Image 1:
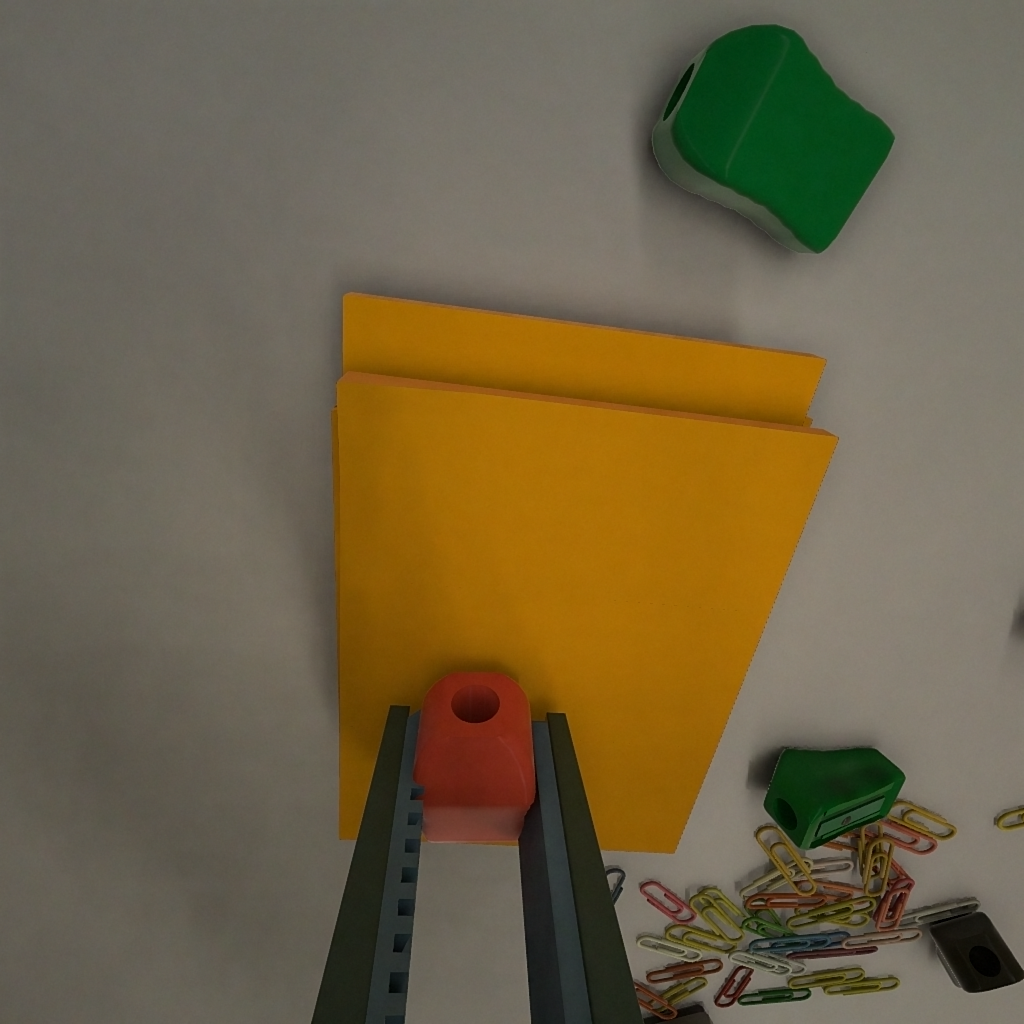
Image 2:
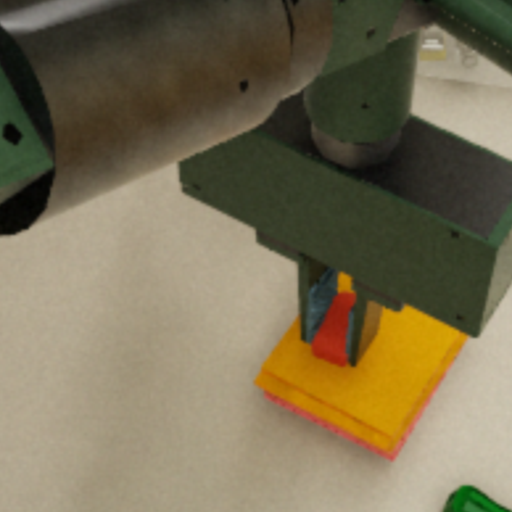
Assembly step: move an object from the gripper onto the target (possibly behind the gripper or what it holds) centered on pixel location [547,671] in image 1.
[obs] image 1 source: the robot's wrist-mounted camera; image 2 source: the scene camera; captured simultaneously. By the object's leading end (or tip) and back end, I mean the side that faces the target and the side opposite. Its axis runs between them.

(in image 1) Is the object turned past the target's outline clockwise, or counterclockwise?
counterclockwise

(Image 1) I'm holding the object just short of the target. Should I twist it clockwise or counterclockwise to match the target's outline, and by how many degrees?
Clockwise, 6 degrees.

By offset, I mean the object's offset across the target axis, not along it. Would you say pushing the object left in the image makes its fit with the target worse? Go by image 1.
Yes

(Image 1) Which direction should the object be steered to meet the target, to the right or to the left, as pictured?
It should be steered to the right.

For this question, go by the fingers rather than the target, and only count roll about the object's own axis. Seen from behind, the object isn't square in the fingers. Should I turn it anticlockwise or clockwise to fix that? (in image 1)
clockwise

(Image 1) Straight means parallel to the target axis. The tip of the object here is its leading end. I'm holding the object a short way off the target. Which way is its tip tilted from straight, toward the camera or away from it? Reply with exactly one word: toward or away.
toward

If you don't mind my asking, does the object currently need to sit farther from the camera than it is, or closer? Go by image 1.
closer

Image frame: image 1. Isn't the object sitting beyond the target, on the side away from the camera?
Yes
